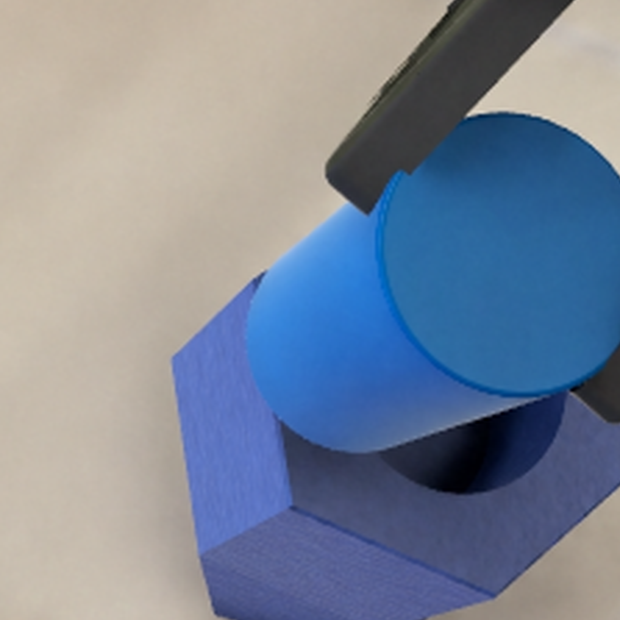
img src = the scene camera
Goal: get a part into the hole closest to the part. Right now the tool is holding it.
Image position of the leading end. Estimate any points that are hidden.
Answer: (354, 341)
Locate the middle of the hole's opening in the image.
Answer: (456, 373)
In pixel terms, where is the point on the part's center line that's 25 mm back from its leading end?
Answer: (413, 309)
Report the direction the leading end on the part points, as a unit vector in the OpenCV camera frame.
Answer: [-0.32, 0.17, 0.93]
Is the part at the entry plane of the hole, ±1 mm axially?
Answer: no
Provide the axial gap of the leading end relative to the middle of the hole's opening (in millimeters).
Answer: 11 mm
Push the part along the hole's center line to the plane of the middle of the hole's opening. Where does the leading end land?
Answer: (327, 360)
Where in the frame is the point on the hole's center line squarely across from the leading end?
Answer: (488, 354)
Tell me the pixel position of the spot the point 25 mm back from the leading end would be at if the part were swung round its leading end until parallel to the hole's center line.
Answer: (424, 290)
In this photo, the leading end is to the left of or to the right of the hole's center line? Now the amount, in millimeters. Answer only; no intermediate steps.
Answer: left, 19 mm
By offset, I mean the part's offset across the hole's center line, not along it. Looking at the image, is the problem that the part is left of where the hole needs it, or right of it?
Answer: It's left of it.
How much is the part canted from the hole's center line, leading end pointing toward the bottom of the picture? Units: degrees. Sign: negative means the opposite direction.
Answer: -5
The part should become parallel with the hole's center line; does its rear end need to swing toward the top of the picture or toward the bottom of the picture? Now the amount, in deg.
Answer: up, 5°
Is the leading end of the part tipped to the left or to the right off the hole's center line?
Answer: right
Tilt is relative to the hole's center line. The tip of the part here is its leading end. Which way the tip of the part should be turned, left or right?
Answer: It should be turned to the left.
